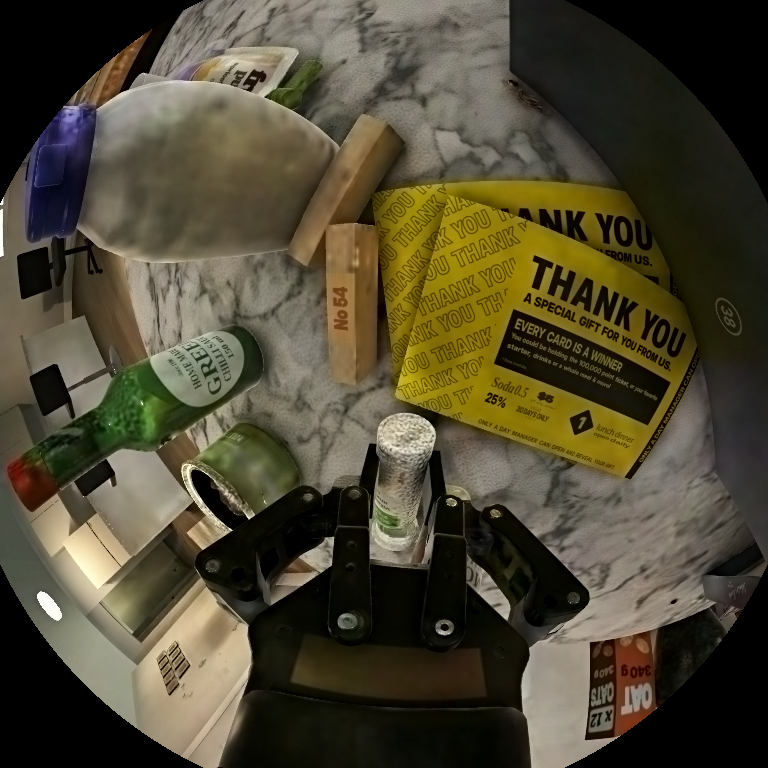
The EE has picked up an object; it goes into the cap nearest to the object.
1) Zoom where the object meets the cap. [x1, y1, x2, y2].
[280, 350, 470, 540]
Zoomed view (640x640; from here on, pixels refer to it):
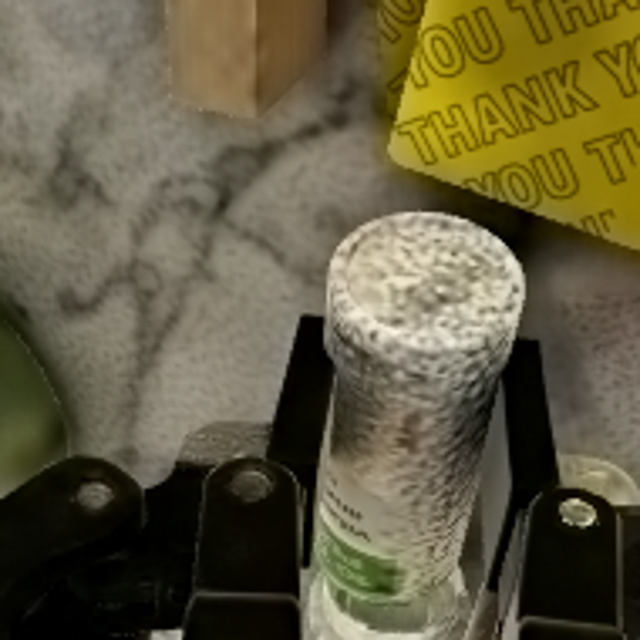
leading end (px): x=384, y=558
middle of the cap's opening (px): x=395, y=579
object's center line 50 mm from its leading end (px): x=407, y=414
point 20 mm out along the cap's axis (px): x=407, y=516
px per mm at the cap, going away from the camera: 3.7
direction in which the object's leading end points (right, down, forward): [-0.05, 0.82, 0.58]
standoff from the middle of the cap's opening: 3.0 mm
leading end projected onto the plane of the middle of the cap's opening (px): x=383, y=567

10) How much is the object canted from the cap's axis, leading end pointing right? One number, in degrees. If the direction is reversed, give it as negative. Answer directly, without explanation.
0

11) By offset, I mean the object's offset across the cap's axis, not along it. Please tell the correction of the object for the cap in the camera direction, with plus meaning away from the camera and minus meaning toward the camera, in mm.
-2.6 mm

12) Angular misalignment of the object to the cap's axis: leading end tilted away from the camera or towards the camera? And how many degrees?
away, 11°

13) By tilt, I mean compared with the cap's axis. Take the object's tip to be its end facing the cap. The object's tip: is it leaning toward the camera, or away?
away
